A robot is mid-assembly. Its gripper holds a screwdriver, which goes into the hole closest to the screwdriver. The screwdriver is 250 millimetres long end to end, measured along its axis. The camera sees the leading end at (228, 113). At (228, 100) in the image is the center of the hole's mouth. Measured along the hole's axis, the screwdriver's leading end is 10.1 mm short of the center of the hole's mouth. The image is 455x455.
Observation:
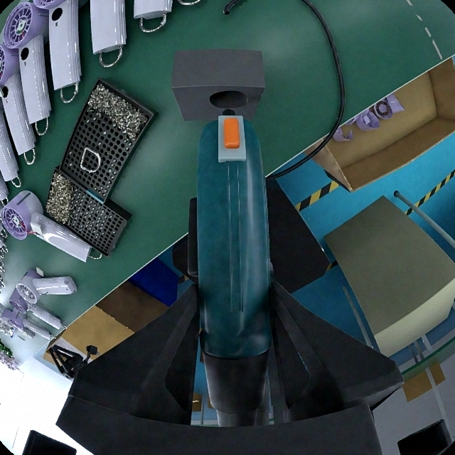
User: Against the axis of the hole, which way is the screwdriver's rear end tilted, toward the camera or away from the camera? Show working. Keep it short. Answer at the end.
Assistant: If it were straight, the screwdriver would be seen about 64° from end-on
It's seen about 44° from end-on
Its rear end leans 64 - 44 = 20° toward the camera, so its leading end points away from the camera
Answer: Toward
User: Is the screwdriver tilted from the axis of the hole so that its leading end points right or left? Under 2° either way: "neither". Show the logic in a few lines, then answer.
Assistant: Leading end at (228, 113)
50 mm back along its center line: (230, 171)
If it were straight, that would be at (229, 180)
The difference has a component of 1.3 px right
At about 1.58 px/mm, that's 1.3 / 1.58 = 0.8 mm
Its rear end leans asin(0.8 / 50) = 1° that way, so its leading end points left
Answer: neither
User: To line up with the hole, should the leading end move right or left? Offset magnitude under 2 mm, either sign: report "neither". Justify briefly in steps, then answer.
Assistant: Leading end at (228, 113), hole at (228, 100)
Gap along the axis ≈ 10.1 mm
Pushed straight in, it lands at (228, 101)
Its miss has a component of 0.5 px left
Scale that way ≈ 1.39 px/mm
Offset = 0.5 / 1.39 = 0.4 mm
Answer: neither
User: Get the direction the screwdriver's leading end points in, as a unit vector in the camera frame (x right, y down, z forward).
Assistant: [-0.02, -0.96, 0.27]
